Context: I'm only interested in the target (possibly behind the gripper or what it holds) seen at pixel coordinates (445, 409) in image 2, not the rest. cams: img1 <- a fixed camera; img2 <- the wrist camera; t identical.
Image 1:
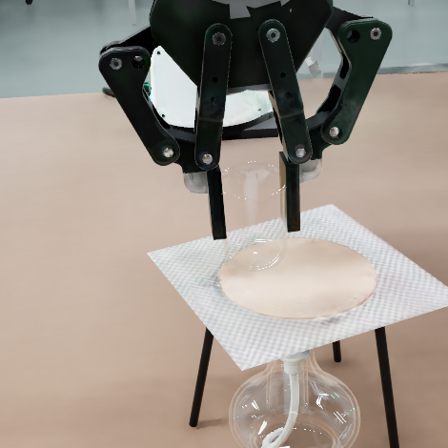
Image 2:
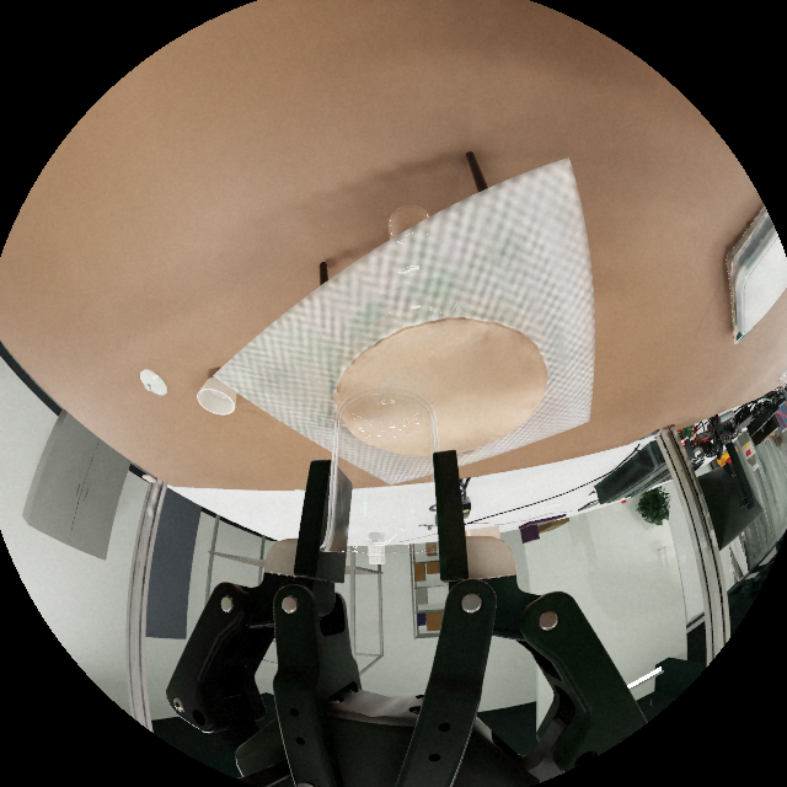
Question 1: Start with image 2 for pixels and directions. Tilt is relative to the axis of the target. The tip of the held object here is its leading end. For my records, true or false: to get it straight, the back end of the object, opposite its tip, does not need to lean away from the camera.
True

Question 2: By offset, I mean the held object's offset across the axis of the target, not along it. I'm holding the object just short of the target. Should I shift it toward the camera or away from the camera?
I should shift it away from the camera.

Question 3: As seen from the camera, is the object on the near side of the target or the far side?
near

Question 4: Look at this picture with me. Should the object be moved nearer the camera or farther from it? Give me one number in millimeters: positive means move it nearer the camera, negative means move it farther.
-11.2 mm

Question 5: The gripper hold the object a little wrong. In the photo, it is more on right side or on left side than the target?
Left side

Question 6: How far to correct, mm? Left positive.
-21.7 mm

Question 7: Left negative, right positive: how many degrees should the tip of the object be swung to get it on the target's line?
-2°
